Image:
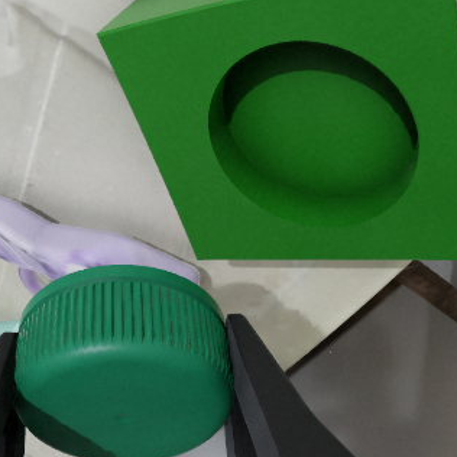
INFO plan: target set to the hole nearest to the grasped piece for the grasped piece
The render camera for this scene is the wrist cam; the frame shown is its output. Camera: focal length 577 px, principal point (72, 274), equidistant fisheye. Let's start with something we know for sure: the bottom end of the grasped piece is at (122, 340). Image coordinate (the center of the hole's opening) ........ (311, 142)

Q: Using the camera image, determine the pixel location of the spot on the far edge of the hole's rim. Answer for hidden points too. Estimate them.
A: (273, 214)
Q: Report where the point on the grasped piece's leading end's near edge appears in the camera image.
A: (143, 265)
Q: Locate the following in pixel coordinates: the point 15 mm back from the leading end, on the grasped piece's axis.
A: (121, 401)
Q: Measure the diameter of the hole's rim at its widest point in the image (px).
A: 216 px
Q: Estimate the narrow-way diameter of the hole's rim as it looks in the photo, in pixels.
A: 179 px
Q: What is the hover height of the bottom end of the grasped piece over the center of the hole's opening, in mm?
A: 41.4 mm
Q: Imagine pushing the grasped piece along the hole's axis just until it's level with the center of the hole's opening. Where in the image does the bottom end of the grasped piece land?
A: (191, 215)
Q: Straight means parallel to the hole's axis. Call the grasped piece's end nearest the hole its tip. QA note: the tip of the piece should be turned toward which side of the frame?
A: Right
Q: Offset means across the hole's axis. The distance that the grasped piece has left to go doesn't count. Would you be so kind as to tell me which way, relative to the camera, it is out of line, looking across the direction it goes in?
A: Away from the camera
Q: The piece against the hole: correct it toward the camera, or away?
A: toward the camera
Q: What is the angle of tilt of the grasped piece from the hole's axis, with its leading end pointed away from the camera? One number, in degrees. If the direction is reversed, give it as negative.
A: +10
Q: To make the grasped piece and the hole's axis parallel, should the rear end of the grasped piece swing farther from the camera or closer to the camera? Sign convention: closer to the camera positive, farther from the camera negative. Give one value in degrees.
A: -10
